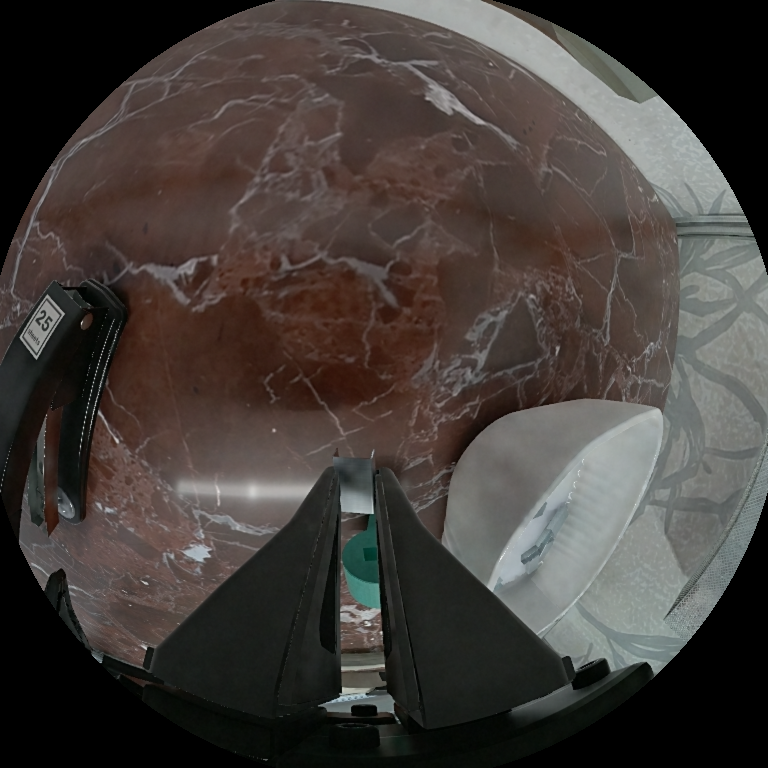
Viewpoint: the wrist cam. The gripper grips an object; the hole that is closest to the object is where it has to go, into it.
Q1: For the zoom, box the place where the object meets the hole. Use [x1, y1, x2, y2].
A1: [240, 410, 450, 620]
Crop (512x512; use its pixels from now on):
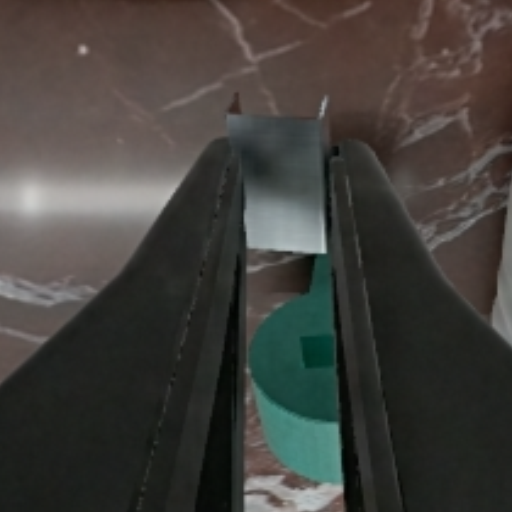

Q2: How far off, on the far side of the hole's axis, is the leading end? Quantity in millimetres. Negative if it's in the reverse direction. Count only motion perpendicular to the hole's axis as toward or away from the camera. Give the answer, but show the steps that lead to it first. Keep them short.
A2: Leading end at (288, 237), hole at (341, 349)
Gap along the axis ≈ 34.1 mm
Pushed straight in, it lands at (304, 374)
Its miss has a component of 21.4 px toward the camera
Scale that way ≈ 4.06 px/mm
Offset = 21.4 / 4.06 = 5.3 mm
So: -5.3

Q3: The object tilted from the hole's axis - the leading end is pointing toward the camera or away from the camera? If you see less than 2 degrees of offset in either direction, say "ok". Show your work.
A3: If it were straight, the object would be seen about 49° from end-on
It's seen about 49° from end-on
Its tail end leans 49 - 49 = 0°
So: ok

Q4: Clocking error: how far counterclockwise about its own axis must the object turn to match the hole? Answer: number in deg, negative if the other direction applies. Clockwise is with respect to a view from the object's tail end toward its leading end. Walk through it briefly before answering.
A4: Across its leading end, its midline runs from (245, 233) to (331, 240)
Matched to the hole, that would run from (244, 238) to (331, 235)
So it's rolled about 10° clockwise
So: 10

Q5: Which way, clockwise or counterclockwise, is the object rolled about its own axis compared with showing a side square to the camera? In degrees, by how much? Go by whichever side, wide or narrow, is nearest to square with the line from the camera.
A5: 14 degrees clockwise

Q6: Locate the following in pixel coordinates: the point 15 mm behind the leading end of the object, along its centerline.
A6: (280, 156)

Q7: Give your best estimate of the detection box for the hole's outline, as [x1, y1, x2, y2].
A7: [300, 331, 384, 368]

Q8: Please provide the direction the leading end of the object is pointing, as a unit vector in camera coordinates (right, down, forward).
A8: [0.02, 0.96, 0.26]

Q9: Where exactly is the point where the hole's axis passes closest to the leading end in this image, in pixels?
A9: (332, 212)
